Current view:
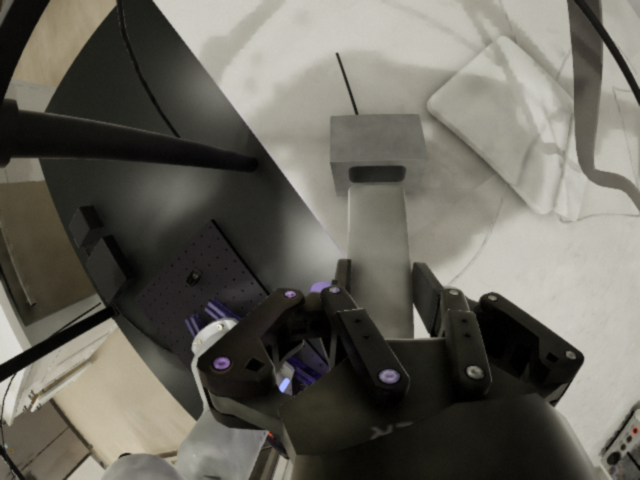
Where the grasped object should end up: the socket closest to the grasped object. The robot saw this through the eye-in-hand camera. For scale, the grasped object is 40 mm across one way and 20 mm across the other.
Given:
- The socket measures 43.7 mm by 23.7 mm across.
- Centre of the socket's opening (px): (377, 174)
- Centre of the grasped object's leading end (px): (375, 190)
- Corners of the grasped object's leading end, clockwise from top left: (349, 183), (402, 183), (400, 196), (350, 197)
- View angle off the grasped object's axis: 55°
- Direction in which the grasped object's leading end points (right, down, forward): [0.06, -0.90, 0.43]
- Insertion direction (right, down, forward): [0.03, -0.94, 0.33]
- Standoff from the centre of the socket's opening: 17 mm
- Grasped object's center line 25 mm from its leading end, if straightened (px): (377, 222)
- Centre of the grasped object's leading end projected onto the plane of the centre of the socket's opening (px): (374, 171)
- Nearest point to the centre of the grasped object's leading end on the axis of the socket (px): (378, 193)

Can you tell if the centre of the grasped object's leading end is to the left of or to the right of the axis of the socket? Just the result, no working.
Left

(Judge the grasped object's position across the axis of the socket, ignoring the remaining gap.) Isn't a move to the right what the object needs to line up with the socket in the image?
Yes

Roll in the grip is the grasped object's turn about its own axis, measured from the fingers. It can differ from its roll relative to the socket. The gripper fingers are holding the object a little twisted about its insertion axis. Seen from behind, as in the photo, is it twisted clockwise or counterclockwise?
Counterclockwise

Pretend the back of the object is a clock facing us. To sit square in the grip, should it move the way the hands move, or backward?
It should move the way the hands move, 7°.

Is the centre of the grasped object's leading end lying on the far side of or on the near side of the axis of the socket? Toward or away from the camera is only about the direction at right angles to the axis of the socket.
Near side

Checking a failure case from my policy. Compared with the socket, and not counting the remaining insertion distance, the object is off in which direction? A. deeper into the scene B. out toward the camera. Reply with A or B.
B

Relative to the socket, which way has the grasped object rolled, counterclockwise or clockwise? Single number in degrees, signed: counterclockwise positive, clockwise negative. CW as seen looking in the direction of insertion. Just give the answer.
0

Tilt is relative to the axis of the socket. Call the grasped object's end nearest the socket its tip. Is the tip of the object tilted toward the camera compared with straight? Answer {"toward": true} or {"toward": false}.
{"toward": false}

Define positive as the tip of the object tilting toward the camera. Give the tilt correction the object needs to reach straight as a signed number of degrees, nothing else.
6

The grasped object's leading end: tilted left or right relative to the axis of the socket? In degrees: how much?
0°
